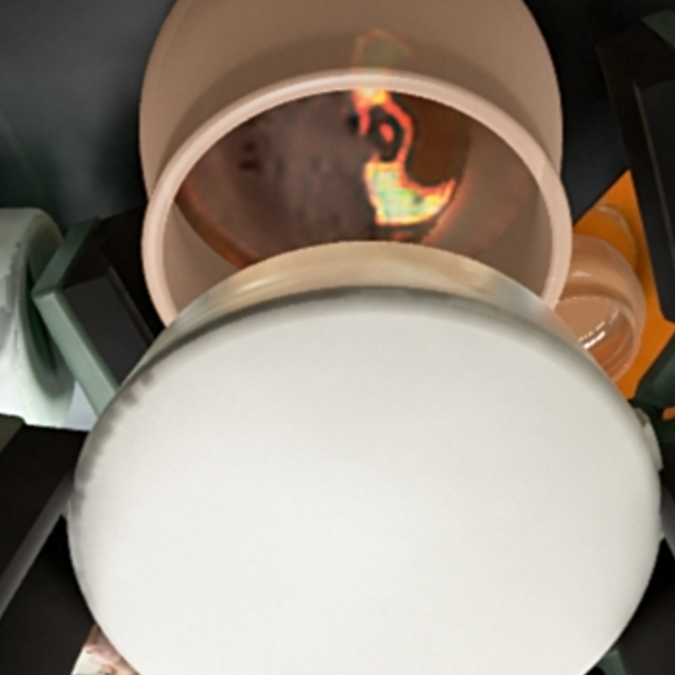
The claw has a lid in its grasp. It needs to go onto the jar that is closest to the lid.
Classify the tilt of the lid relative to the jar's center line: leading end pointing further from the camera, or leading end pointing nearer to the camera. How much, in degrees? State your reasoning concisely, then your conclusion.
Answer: Leading end at (365, 478)
10 mm back along its center line: (364, 530)
If it were straight, that would be at (366, 550)
The difference has a component of 16.5 px nearer to the camera
At about 5.29 px/mm, that's 16.5 / 5.29 = 3.1 mm
Its rear end leans asin(3.1 / 10) = 18° that way, so its leading end points further from the camera
Final answer: Further, 18 deg
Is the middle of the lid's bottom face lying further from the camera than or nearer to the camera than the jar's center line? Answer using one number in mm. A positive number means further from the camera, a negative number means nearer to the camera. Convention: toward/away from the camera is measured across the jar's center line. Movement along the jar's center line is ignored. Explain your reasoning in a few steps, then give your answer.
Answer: Leading end at (365, 478), jar at (358, 272)
Gap along the axis ≈ 15.6 mm
Pushed straight on, it lands at (362, 381)
Its miss has a component of 109.2 px further from the camera
Scale that way ≈ 6.26 px/mm
Offset = 109.2 / 6.26 = 17.4 mm
Final answer: 17.4
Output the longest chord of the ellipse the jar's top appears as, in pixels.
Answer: 430 px
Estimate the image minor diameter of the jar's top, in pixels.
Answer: 347 px
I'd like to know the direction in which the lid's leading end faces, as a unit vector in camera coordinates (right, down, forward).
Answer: [0.11, -0.22, 0.97]
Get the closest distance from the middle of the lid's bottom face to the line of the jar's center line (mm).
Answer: 17.4 mm
